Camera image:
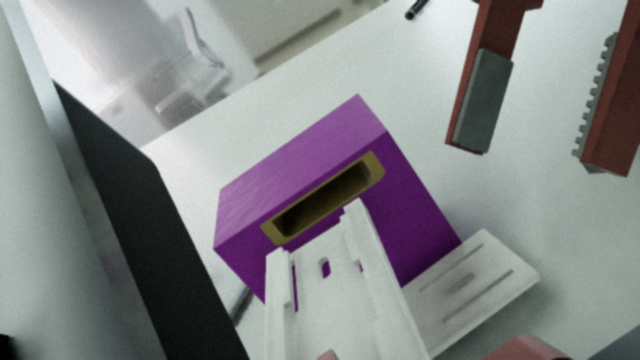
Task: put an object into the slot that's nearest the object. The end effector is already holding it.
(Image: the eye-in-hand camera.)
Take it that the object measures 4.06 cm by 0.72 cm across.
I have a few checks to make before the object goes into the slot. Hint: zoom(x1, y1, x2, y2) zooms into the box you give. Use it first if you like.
zoom(50, 30, 380, 360)
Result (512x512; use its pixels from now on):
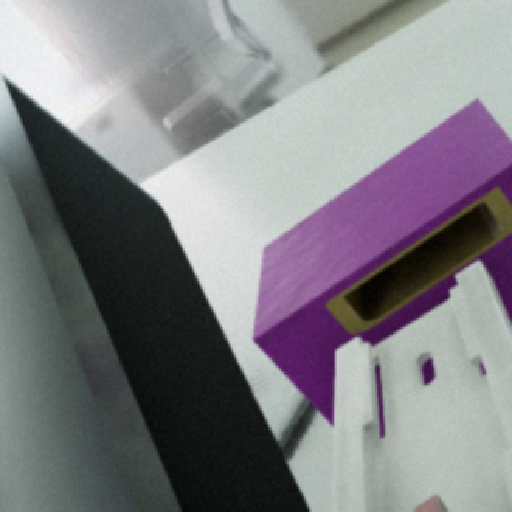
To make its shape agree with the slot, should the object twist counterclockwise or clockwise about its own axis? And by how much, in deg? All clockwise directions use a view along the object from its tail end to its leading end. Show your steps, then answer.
Across its leading end, its midline runs from (342, 360) to (486, 269)
Matched to the slot, that would run from (344, 361) to (485, 267)
So it's rolled about 2° clockwise
=> counterclockwise, 2°
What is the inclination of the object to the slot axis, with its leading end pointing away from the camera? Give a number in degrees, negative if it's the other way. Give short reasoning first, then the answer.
If it were straight, the object would be seen about 29° from end-on
It's seen about 26° from end-on
Its tail end leans 29 - 26 = 3° closer to the camera, so its leading end points farther from the camera
=> 3
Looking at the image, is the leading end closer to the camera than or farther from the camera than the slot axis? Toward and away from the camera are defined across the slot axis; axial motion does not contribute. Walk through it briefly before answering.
Leading end at (413, 315), slot at (424, 264)
Gap along the axis ≈ 22.0 mm
Pushed straight in, it lands at (403, 275)
Its miss has a component of 4.5 px farther from the camera
Scale that way ≈ 3.46 px/mm
Offset = 4.5 / 3.46 = 1.3 mm
=> farther
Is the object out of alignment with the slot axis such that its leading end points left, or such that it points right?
right
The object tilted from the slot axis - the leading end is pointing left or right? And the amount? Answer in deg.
right, 2°
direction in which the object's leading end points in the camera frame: [-0.08, -0.34, 0.94]
